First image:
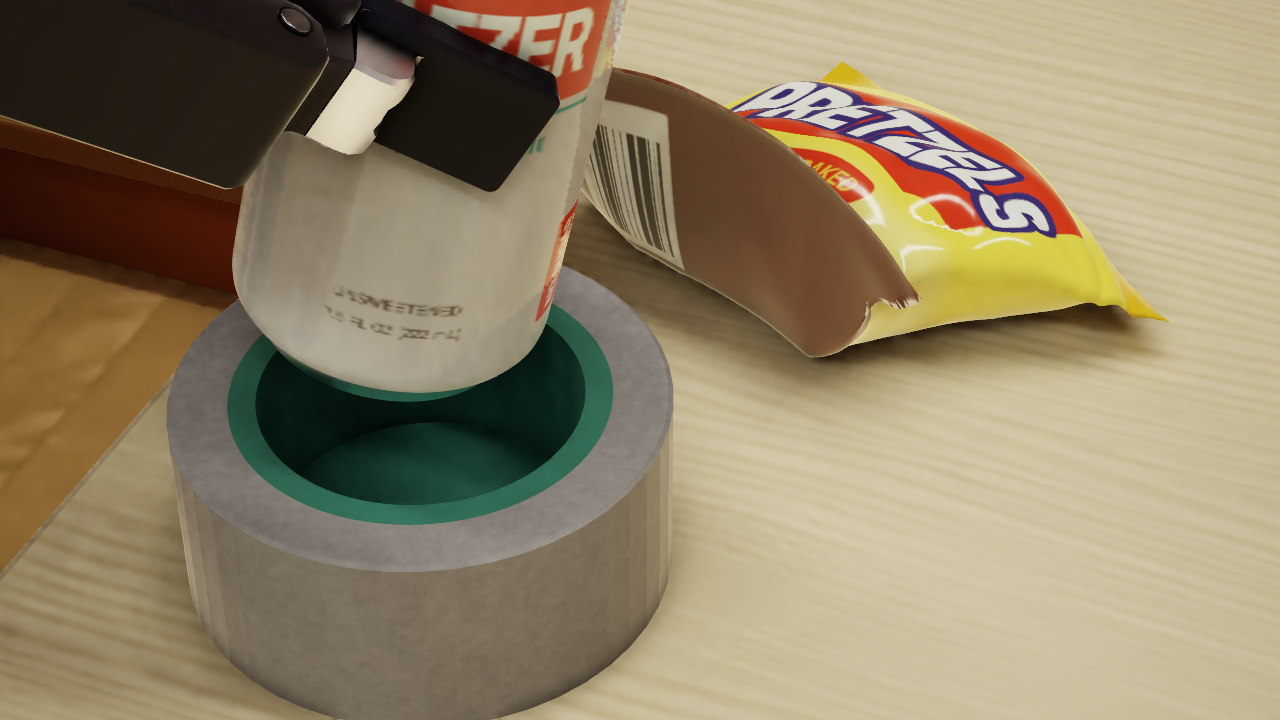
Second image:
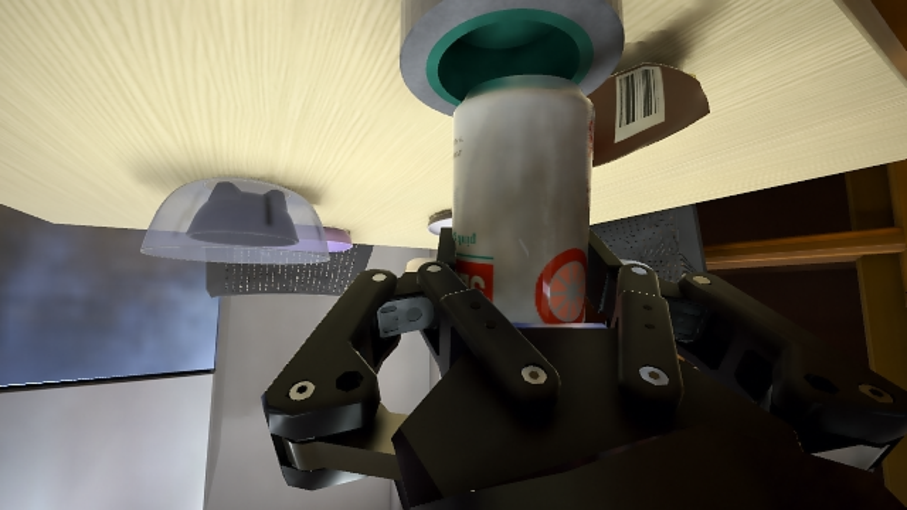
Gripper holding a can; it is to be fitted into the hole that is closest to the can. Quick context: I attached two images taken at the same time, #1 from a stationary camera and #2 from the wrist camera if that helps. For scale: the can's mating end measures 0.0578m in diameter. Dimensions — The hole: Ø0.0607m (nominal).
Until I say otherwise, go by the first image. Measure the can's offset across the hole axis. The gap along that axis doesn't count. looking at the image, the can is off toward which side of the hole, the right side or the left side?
the left side

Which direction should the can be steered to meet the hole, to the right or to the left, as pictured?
It should be steered to the right.

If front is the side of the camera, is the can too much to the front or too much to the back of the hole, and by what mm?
Too much to the back, 5.1 mm.

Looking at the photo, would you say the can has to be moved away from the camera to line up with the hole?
No

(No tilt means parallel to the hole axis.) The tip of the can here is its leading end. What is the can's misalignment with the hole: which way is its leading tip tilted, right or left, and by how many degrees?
Left, 12.6 degrees

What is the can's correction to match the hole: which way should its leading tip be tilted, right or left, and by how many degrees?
Right, 12.6 degrees

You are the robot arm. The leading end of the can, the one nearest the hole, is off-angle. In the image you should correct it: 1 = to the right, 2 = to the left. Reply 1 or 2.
1
